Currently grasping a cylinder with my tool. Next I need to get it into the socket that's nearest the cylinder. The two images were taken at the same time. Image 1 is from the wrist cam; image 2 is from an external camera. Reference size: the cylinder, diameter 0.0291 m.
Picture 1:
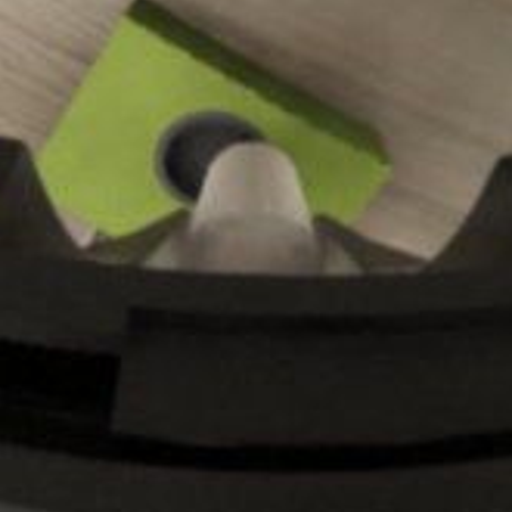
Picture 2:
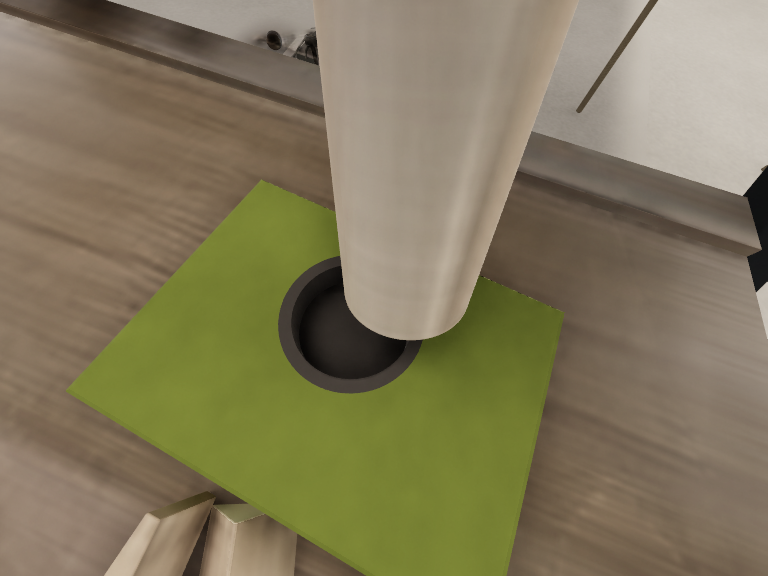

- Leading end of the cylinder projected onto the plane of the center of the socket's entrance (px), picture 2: (398, 312)
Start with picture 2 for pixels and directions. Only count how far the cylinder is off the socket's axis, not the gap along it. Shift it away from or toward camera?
Toward
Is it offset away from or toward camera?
Away
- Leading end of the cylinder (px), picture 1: (251, 185)
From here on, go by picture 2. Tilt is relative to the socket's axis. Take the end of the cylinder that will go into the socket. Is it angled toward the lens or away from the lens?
Toward the lens
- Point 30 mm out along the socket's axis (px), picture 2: (349, 262)
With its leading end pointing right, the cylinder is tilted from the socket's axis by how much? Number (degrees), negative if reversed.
4
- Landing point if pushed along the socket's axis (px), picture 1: (251, 163)
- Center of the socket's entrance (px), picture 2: (353, 316)
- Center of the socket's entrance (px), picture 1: (213, 163)
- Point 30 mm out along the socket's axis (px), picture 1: (208, 208)
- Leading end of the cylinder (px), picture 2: (406, 288)
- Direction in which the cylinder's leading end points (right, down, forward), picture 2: [-0.02, 0.68, 0.74]
